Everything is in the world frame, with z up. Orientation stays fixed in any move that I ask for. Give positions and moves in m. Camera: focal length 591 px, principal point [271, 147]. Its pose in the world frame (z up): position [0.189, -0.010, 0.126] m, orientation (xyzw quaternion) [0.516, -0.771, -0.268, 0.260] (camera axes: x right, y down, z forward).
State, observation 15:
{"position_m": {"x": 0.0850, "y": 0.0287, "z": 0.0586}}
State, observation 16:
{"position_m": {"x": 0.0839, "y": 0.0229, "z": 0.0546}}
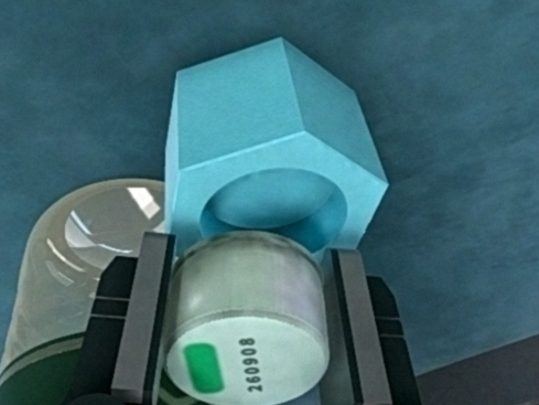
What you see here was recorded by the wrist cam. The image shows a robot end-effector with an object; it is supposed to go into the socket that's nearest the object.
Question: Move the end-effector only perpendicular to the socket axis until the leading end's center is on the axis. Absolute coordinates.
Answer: {"x": 0.0825, "y": 0.0148, "z": 0.0546}
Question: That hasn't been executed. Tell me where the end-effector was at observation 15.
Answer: {"x": 0.0850, "y": 0.0287, "z": 0.0586}
